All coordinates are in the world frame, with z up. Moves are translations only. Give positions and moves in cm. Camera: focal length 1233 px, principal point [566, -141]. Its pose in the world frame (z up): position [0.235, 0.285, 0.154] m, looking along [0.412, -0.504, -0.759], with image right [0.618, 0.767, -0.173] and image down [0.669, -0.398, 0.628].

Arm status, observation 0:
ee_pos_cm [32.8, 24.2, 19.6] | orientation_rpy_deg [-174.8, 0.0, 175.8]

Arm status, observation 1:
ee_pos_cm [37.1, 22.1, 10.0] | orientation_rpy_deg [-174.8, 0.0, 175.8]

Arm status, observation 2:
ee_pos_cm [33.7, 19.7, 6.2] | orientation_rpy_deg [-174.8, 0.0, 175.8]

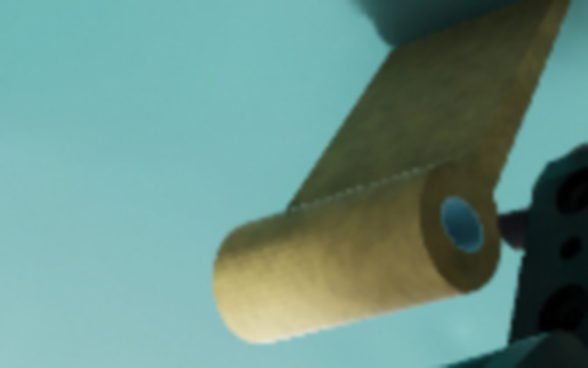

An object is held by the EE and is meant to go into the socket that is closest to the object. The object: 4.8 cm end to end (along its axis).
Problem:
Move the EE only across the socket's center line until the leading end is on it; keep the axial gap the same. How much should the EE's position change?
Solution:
[-0.2, 0.0, -0.2]

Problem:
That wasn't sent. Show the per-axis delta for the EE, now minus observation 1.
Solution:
[-3.4, -2.4, -3.8]
